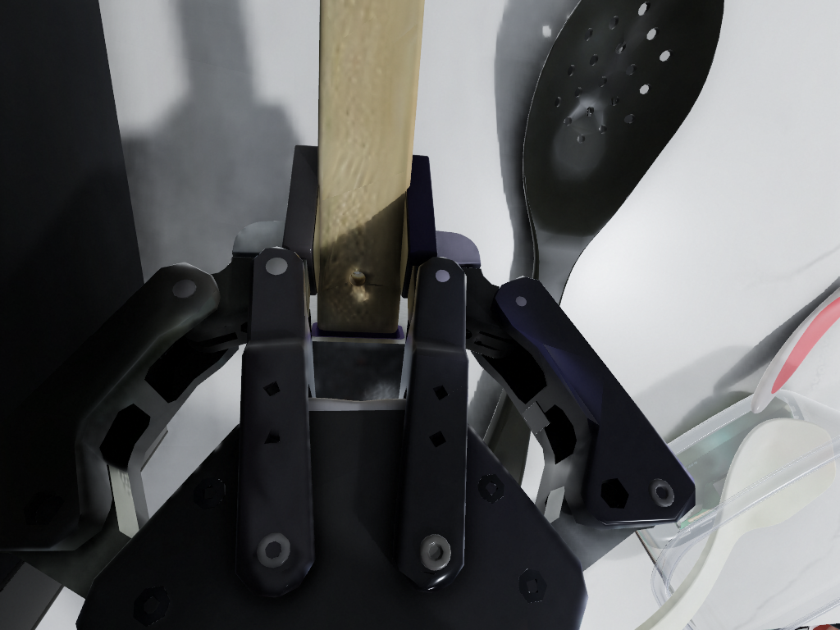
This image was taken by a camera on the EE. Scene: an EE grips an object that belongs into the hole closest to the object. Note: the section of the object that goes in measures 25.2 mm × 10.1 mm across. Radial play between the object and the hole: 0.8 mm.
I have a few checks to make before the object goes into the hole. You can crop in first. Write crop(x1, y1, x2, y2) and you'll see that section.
crop(110, 0, 560, 450)
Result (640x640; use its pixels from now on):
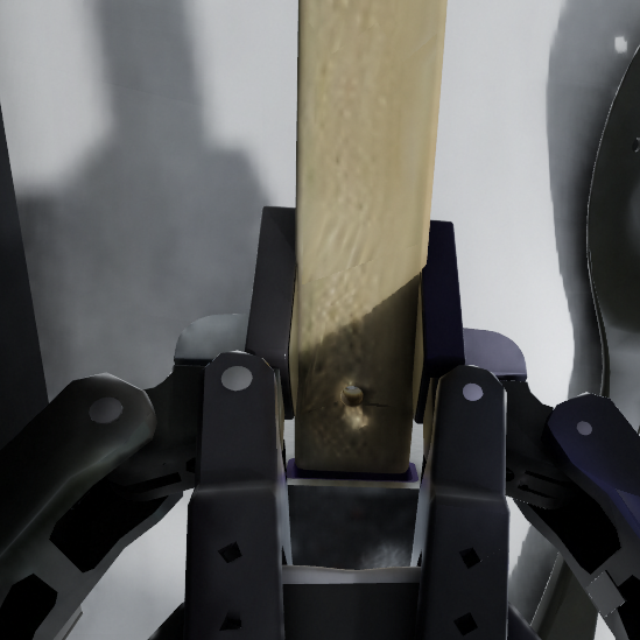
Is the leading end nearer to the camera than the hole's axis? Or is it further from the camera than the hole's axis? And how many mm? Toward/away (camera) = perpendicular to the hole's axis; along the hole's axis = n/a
0 mm
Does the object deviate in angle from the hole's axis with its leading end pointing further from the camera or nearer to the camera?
Further
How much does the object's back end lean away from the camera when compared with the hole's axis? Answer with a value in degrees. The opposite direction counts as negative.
-8
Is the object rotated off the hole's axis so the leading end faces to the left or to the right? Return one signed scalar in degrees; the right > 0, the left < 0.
0
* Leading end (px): (352,464)
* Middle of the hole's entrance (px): (352,469)
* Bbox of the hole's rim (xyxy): [290, 458, 413, 481]
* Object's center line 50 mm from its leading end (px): (364,236)
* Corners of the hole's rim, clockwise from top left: (294,458), (408,462), (413,481), (290,477)
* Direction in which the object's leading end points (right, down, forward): [-0.11, 0.89, 0.45]
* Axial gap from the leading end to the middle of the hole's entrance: 1 mm
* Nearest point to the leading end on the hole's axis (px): (352,464)
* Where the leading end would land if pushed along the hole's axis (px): (352,469)
